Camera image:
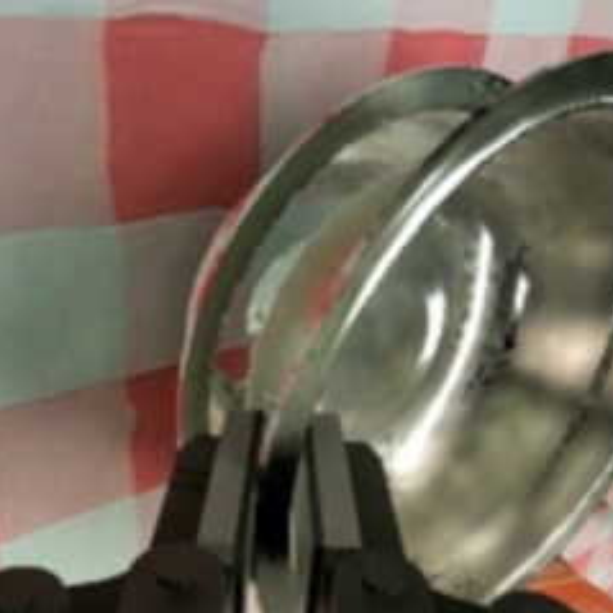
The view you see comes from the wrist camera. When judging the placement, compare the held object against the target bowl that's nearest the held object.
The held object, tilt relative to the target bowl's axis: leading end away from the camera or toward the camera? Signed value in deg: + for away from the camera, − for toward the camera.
0.4

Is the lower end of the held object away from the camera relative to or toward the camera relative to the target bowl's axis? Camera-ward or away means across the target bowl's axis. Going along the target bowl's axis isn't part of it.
toward

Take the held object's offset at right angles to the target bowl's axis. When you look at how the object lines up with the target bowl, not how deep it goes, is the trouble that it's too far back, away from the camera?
No
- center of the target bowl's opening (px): [400, 358]
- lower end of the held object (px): [376, 344]
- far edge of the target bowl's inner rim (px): [495, 411]
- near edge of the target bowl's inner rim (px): [242, 271]
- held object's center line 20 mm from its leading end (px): [435, 377]
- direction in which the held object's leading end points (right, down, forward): [-0.59, -0.48, 0.65]
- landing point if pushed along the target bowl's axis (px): [371, 342]
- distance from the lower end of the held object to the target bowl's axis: 13.8 mm
